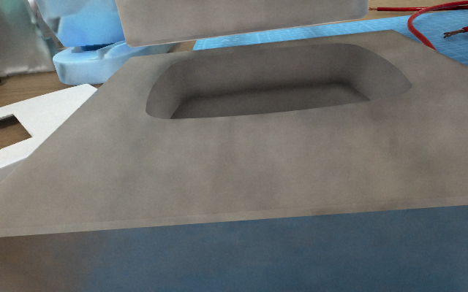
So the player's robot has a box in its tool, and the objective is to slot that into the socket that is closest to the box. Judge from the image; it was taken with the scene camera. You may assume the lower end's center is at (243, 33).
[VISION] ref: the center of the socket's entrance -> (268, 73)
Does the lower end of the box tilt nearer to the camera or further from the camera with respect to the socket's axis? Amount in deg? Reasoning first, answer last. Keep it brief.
If it were straight, the box would be seen about 78° from end-on
It's seen about 90° from end-on
Its tail end leans 90 - 78 = 12° further from the camera, so its lower end points nearer to the camera
Answer: Nearer, 12°

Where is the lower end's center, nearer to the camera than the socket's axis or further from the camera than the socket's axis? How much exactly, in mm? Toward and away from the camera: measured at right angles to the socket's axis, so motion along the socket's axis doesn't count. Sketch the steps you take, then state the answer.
Lower end at (243, 33), socket at (268, 73)
Gap along the axis ≈ 11.0 mm
Pushed straight in, it lands at (246, 62)
Its miss has a component of 12.1 px further from the camera
Scale that way ≈ 0.86 px/mm
Offset = 12.1 / 0.86 = 14.1 mm
Answer: Further, 14.1 mm

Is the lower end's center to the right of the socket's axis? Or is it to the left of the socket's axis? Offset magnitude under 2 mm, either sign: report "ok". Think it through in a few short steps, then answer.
Lower end at (243, 33), socket at (268, 73)
Gap along the axis ≈ 11.0 mm
Pushed straight in, it lands at (246, 62)
Its miss has a component of 20.9 px to the left
Scale that way ≈ 2.71 px/mm
Offset = 20.9 / 2.71 = 7.7 mm
Answer: Left
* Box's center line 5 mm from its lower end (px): (242, 19)
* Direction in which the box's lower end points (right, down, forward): [0.12, 0.94, 0.33]
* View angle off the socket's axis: 71°
